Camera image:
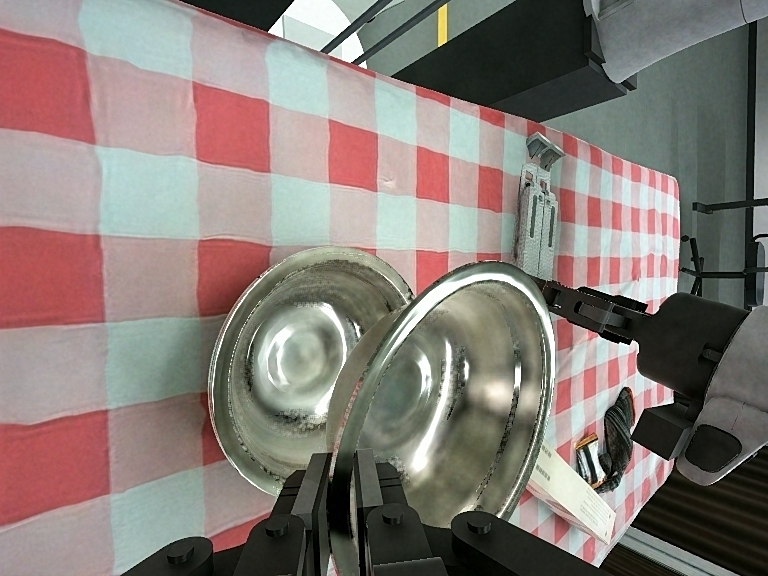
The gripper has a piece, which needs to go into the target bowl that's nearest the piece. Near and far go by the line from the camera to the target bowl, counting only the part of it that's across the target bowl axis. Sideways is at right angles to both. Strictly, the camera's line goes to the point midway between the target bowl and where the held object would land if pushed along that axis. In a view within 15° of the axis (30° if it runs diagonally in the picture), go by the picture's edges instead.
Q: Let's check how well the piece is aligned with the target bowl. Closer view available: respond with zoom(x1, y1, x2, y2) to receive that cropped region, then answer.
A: zoom(140, 136, 580, 576)
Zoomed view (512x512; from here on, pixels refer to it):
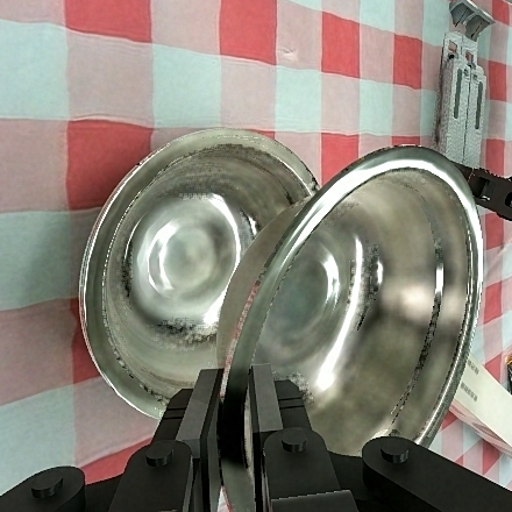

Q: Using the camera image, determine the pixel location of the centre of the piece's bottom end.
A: (298, 299)

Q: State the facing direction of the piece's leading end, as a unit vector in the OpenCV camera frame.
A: [-0.66, -0.15, 0.73]

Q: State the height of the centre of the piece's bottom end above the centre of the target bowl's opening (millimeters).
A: 39 mm

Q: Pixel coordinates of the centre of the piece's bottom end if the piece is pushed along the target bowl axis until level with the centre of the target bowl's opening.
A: (243, 280)

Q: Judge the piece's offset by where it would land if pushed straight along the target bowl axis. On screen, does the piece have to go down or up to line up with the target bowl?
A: Up

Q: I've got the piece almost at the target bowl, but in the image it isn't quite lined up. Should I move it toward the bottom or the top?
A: top

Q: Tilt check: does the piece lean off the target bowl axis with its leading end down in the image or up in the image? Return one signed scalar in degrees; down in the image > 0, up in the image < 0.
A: -6

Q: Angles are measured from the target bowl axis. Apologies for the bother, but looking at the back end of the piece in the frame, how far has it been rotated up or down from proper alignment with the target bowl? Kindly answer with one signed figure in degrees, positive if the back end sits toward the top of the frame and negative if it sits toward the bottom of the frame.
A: -6°

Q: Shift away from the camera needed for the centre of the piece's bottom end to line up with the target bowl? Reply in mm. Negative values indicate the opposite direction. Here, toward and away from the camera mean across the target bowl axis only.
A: -6

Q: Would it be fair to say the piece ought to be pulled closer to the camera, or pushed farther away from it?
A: pulled

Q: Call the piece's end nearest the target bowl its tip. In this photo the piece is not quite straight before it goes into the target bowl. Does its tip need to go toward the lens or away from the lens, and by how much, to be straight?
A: Away from the lens, 5°
